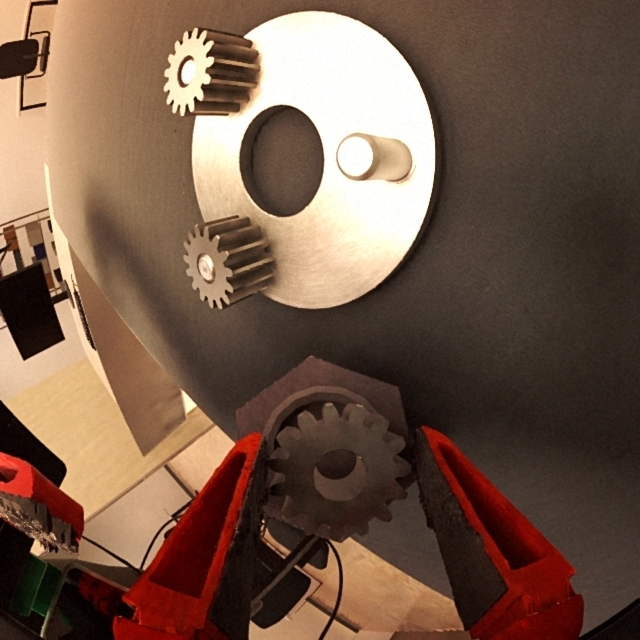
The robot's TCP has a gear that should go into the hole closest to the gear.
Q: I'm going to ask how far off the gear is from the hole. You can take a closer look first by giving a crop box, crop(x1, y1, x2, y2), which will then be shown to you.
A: crop(200, 330, 470, 600)
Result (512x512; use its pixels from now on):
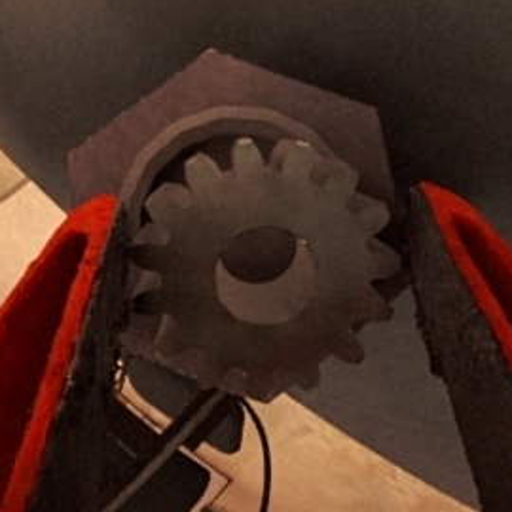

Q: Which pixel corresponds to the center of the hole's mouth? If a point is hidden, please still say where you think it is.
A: (237, 222)

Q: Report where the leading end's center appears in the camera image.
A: (257, 245)

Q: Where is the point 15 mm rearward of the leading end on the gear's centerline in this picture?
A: (261, 262)

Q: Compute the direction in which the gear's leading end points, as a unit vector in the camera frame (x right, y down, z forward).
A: [-0.01, 0.25, 0.97]

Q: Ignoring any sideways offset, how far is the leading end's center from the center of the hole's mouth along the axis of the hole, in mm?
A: Hard to tell when looking along the axis: roughly 0 to 13 mm. A look from the side would help.

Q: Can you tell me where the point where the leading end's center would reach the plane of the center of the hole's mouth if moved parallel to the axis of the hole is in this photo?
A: (256, 246)

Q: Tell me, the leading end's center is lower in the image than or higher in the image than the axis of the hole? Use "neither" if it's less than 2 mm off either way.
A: lower

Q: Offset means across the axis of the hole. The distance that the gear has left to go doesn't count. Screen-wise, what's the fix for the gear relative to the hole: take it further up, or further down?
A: Take it further up on the screen.

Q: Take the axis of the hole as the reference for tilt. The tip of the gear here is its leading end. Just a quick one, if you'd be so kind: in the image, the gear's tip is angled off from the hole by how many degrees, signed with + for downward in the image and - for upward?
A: -13°

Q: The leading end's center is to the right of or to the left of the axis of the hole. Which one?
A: right

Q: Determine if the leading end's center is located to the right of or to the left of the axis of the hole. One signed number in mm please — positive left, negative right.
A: -4
